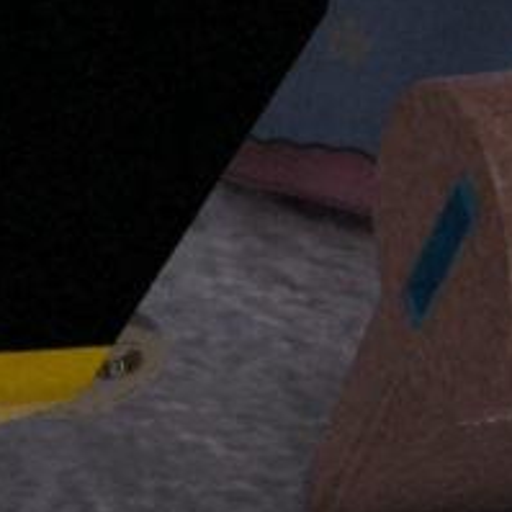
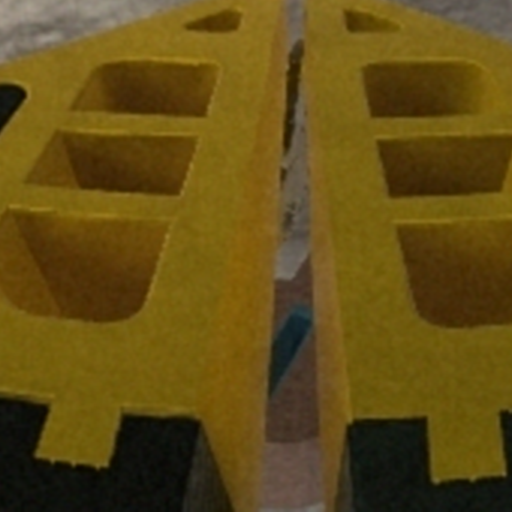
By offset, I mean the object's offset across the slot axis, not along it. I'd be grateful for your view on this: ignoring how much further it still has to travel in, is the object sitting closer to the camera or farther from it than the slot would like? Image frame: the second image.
farther
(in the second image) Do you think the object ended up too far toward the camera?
No
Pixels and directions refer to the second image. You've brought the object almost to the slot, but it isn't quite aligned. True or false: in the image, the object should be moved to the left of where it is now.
True
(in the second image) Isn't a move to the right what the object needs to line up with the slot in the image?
No
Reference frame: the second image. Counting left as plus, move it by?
0.8 mm
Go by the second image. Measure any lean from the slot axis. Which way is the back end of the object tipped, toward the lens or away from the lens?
Away from the lens
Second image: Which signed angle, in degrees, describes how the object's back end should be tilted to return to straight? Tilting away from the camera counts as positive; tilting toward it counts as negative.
-13.8°
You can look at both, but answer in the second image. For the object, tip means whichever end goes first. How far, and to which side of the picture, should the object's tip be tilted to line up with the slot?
6.6° to the right
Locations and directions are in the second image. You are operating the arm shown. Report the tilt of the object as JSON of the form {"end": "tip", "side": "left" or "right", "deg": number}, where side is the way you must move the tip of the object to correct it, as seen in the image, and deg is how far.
{"end": "tip", "side": "right", "deg": 6.6}
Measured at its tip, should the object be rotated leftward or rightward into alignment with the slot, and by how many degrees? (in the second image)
Rightward, 6.6°
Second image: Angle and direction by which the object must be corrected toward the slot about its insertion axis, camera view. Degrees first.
4.0° clockwise
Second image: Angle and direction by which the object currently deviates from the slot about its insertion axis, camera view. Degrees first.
4.0° counterclockwise
